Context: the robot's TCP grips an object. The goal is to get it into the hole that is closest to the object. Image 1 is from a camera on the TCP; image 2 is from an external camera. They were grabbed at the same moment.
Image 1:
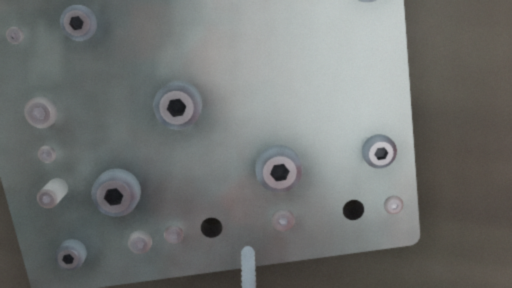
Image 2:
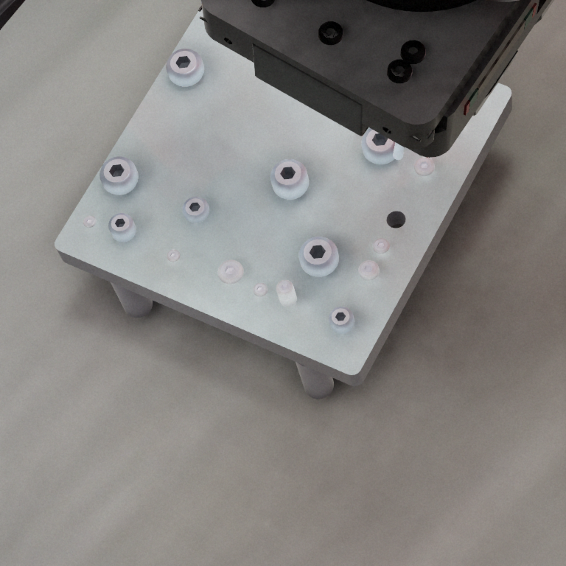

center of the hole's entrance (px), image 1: (211, 227)
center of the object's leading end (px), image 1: (247, 250)
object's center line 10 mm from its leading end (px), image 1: (248, 278)
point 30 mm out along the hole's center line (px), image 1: (205, 279)
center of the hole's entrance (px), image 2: (396, 219)
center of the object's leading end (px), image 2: (397, 156)
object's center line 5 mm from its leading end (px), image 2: (399, 149)
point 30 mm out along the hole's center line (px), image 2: (387, 174)
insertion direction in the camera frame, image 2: [0.14, 0.43, 0.89]
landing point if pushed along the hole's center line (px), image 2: (403, 191)
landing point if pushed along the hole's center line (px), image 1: (246, 215)
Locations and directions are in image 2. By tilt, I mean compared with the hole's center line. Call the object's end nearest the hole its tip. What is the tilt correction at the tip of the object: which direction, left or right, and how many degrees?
Right, 8°
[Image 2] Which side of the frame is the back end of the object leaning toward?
Right
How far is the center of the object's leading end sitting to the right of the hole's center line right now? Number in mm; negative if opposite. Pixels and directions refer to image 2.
4
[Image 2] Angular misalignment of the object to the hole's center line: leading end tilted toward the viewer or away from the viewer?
away
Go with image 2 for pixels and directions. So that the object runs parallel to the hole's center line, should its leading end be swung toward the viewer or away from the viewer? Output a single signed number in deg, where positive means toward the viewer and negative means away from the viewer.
8
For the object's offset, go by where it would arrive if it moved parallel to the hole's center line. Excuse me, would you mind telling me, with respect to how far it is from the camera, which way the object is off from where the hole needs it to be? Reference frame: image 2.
Too far from the camera
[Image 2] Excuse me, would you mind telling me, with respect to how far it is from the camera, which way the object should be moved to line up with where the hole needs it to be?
Nearer the camera
